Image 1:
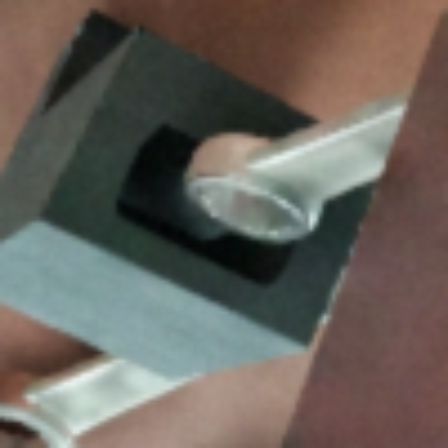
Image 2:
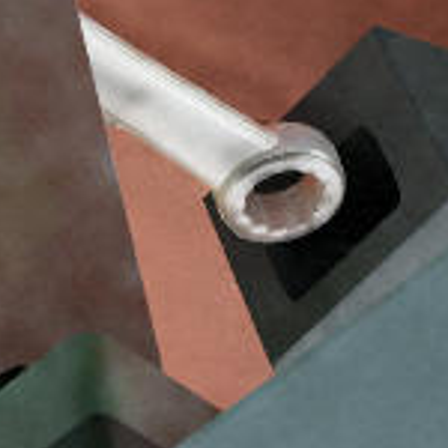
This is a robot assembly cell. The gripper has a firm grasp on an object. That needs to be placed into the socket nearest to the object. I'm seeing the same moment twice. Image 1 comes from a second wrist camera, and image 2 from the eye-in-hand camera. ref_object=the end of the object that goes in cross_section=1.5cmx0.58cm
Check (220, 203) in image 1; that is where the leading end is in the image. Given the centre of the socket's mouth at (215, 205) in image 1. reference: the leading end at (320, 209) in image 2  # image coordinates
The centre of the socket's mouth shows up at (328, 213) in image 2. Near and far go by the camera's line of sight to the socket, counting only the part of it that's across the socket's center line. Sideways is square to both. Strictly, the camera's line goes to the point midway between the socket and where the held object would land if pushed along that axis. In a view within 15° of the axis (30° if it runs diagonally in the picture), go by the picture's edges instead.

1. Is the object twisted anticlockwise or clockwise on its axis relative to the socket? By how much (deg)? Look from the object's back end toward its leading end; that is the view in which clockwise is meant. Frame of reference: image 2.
1° anticlockwise

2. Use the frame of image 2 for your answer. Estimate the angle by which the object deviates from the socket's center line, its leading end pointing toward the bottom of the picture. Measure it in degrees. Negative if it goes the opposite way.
+13

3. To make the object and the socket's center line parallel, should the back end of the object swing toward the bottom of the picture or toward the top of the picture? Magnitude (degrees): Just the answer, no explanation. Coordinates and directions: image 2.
13° down
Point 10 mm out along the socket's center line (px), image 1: (242, 192)
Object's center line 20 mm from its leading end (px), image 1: (317, 162)
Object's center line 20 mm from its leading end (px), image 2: (205, 136)
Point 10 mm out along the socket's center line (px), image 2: (267, 197)
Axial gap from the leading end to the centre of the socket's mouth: 1.5 mm
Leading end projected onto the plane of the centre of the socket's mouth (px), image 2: (328, 211)
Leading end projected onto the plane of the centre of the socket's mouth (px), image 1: (216, 205)
